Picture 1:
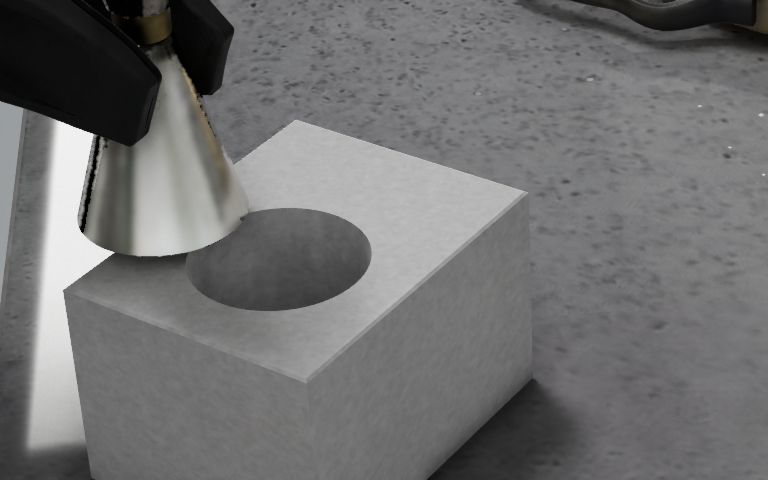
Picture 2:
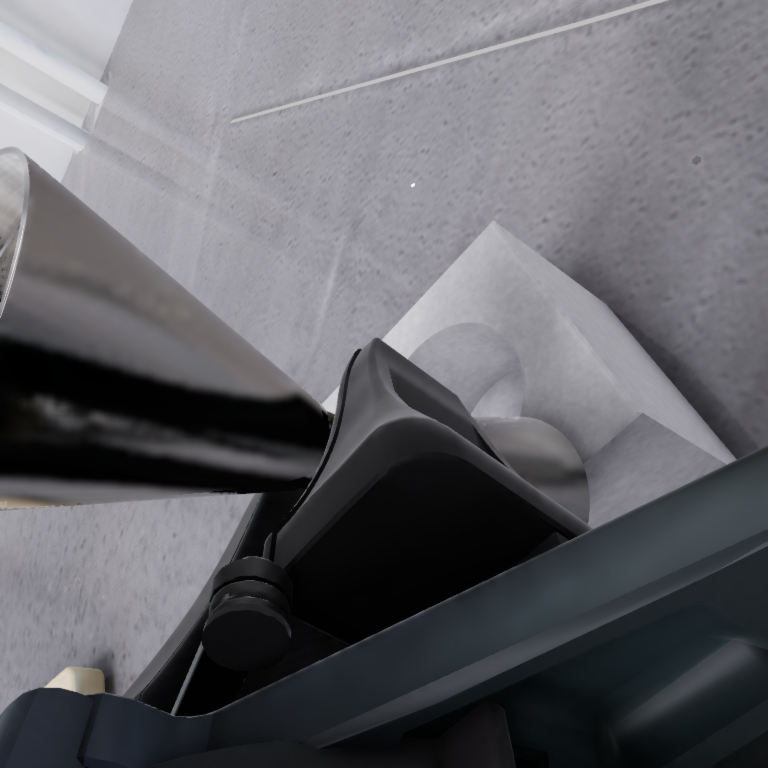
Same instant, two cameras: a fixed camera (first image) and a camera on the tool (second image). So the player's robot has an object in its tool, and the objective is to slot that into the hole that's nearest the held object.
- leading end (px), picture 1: (163, 211)
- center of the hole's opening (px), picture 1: (278, 257)
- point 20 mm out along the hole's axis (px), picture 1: (272, 185)
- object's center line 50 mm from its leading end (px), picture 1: (142, 25)
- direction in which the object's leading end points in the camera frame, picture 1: [0.05, 0.85, 0.53]
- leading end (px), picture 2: (503, 512)
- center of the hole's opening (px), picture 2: (447, 407)
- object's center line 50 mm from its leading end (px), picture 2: (326, 453)
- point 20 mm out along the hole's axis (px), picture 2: (390, 380)
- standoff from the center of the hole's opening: 2.6 mm
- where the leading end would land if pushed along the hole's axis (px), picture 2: (510, 514)
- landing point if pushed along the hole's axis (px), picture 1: (164, 220)
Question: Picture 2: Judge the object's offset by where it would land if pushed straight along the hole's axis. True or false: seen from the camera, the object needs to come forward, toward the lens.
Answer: False
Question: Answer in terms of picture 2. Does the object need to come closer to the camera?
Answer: No.
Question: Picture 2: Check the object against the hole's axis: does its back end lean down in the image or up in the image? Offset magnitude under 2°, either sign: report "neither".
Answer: neither
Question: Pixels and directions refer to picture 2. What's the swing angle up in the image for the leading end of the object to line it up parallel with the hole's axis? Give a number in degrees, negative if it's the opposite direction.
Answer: -1
